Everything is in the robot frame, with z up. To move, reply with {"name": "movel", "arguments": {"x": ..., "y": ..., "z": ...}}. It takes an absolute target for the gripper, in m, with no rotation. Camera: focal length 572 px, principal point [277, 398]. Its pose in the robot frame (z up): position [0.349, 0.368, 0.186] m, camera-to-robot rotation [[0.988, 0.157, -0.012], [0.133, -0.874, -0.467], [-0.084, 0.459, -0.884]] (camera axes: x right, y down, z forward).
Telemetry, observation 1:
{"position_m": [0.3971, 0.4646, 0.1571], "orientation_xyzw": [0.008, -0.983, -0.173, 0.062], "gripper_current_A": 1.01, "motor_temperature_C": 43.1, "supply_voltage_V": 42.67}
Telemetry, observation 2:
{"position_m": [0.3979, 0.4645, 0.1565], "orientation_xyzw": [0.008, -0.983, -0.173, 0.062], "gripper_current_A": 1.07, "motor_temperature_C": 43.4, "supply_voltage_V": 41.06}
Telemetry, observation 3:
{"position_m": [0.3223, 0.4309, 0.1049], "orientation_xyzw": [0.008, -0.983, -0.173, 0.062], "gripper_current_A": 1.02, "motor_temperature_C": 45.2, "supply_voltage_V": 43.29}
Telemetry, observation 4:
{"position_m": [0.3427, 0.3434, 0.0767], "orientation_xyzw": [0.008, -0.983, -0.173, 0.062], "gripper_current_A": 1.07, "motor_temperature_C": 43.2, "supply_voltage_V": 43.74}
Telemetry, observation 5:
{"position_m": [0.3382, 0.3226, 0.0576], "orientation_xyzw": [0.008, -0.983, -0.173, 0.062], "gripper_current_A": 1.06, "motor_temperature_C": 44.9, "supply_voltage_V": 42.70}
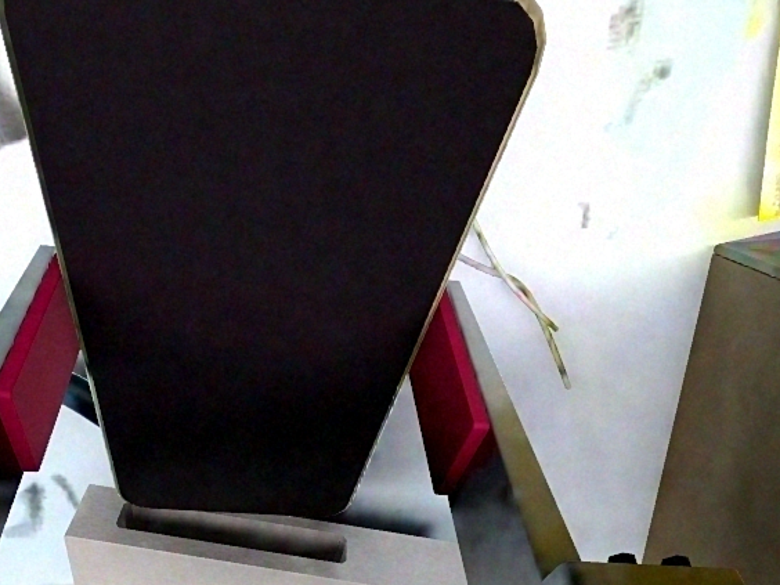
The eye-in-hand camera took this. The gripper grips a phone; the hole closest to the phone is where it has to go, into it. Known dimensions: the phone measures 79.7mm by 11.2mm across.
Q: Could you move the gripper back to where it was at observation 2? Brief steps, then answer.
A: Now at [0.3382, 0.3226, 0.0576]
Move by [0.0597, 0.1419, 0.0989]
x: 0.3382 + 0.0597 = 0.3979
y: 0.3226 + 0.1419 = 0.4645
z: 0.0576 + 0.0989 = 0.1565
So: {"name": "movel", "arguments": {"x": 0.3979, "y": 0.4645, "z": 0.1565}}

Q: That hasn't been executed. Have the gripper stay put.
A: {"name": "movel", "arguments": {"x": 0.3382, "y": 0.3226, "z": 0.0576}}
